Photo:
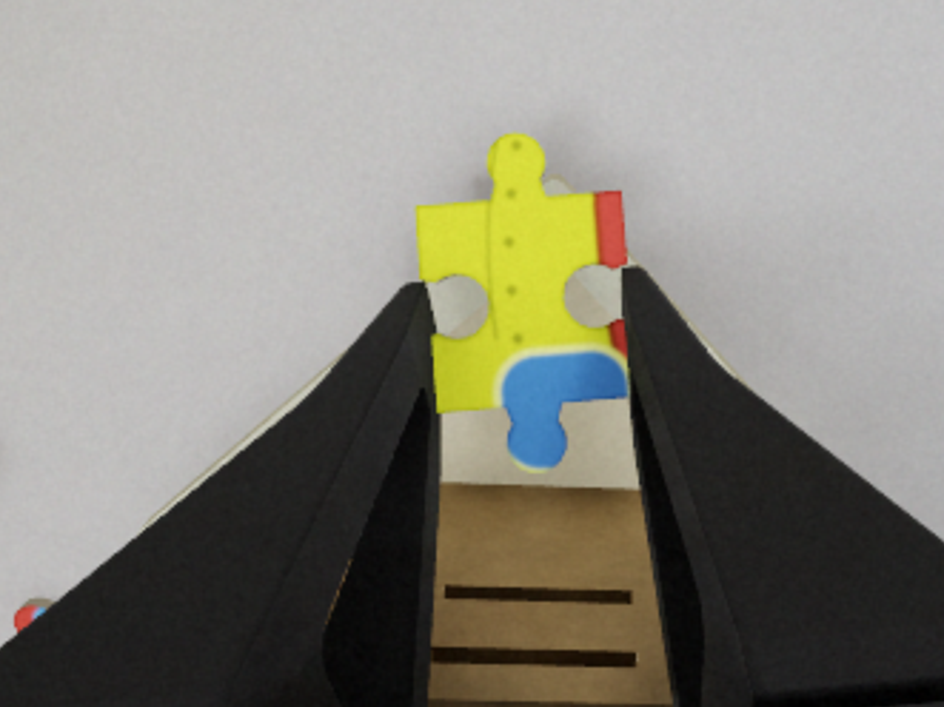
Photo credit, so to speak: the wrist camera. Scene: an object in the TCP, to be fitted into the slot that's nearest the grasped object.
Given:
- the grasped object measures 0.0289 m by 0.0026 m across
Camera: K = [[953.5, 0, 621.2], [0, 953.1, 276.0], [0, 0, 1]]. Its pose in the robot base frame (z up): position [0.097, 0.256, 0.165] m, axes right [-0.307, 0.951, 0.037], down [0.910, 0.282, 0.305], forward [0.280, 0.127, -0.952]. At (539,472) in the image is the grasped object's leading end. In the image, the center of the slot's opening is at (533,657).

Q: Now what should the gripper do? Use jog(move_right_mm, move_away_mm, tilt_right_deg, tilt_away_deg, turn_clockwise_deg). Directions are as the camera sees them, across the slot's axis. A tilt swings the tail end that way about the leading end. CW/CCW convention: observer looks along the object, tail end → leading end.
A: jog(0.3, -3.8, 7, -22, 0)

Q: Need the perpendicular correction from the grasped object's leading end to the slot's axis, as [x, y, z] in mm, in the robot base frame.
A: [-0.1, 0.4, 3.8]

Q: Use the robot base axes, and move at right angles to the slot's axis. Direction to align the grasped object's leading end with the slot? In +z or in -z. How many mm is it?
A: +z, 4 mm

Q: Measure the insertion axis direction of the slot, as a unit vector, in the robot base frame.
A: [0.97, 0.25, 0.00]
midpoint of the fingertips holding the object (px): (528,308)
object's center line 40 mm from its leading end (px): (518,186)
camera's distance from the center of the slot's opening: 14.8 cm
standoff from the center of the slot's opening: 28 mm
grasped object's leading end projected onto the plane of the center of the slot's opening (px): (532,639)
